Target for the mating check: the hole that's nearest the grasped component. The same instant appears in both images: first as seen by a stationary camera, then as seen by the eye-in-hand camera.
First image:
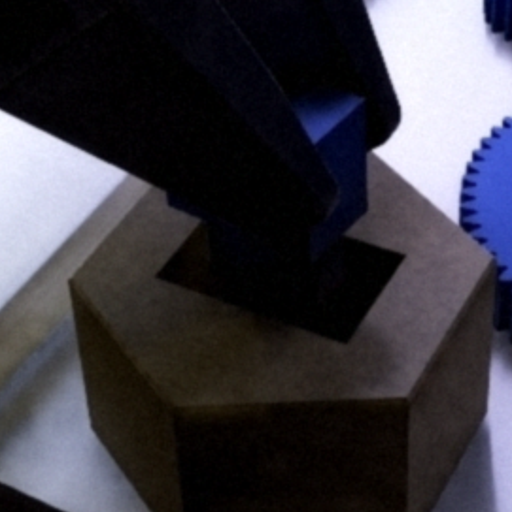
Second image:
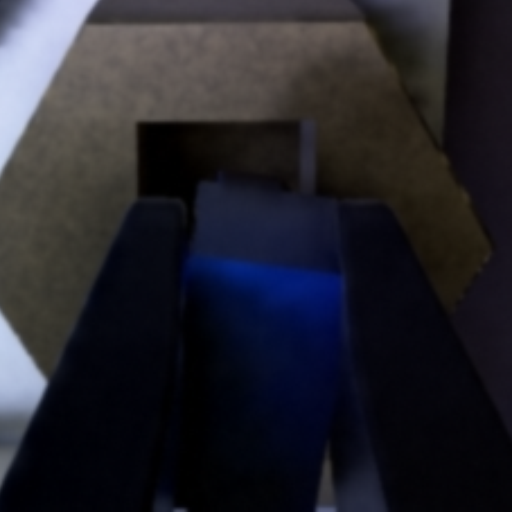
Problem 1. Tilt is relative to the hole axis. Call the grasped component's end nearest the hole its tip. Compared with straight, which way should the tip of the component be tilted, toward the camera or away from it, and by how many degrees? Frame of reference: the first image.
Away from the camera, 2.4°
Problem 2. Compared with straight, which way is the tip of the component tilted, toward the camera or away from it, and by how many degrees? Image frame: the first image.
Toward the camera, 2.4°
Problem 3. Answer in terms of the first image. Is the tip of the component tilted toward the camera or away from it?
toward
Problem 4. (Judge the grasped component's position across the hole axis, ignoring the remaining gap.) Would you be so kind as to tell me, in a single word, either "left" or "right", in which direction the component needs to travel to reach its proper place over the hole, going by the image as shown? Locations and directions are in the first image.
right
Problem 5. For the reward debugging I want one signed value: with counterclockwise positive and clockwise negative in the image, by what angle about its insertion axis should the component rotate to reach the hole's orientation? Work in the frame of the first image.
7.8°
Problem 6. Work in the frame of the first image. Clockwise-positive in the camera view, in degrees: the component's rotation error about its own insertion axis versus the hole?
7.8°
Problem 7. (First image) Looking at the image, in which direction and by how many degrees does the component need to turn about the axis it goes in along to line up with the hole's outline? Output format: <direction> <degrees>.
counterclockwise 7.8
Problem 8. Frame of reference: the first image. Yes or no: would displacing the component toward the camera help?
No
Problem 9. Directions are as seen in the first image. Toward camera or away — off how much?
2 mm toward the camera.
